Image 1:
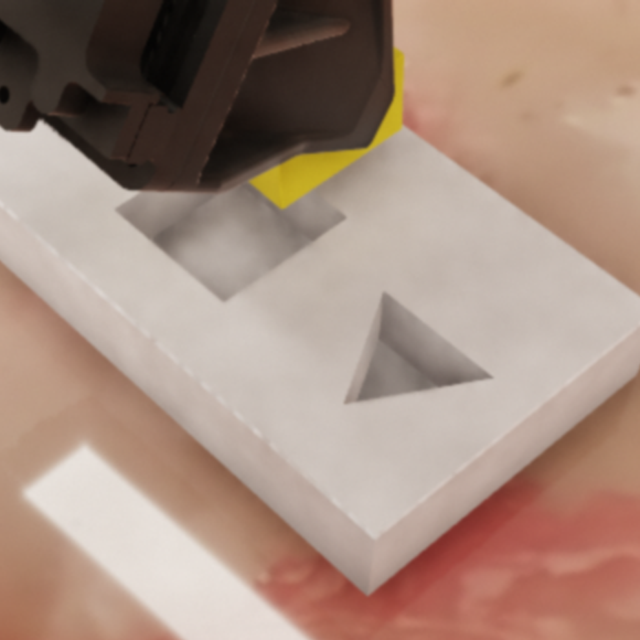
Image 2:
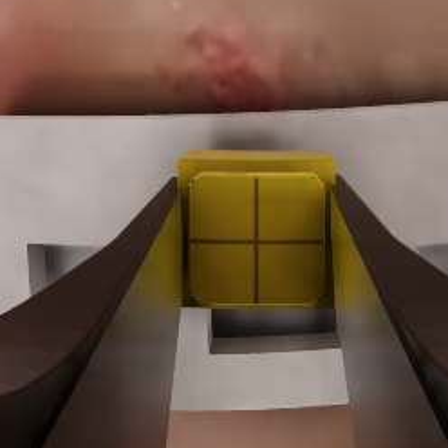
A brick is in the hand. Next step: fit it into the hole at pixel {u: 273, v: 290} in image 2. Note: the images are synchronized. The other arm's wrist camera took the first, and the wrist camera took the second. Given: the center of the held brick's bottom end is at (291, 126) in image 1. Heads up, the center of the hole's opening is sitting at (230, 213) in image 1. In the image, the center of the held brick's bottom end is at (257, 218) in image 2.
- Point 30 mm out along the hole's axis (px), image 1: (228, 96)
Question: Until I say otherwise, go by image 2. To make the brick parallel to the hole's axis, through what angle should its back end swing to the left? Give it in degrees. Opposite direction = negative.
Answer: -1.0
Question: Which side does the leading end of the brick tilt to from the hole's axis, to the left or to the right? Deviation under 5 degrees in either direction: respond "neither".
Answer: neither
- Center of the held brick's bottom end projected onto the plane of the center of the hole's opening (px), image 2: (257, 214)
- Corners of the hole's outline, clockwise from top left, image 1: (113, 209), (236, 131), (347, 217), (223, 302)
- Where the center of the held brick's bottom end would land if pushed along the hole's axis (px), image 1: (290, 159)
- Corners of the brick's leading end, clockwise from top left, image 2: (188, 149), (327, 150), (325, 283), (188, 282)
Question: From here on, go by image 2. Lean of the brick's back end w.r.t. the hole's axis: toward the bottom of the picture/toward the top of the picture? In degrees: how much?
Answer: Down, 4.0 degrees
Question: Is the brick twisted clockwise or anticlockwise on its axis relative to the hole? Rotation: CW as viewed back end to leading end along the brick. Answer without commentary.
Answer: Clockwise
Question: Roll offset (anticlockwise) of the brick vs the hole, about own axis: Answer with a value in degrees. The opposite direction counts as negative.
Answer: -2.6
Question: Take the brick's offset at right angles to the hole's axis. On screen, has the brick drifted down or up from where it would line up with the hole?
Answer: Up
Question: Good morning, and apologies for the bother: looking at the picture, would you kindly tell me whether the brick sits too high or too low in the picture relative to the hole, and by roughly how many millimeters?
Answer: Too high, by 19 mm
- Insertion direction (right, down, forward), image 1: [0.00, 0.54, 0.84]
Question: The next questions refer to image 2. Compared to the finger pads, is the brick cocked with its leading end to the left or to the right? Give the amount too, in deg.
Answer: Left, 0.2 degrees
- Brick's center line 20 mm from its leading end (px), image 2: (256, 237)
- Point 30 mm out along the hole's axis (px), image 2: (278, 323)
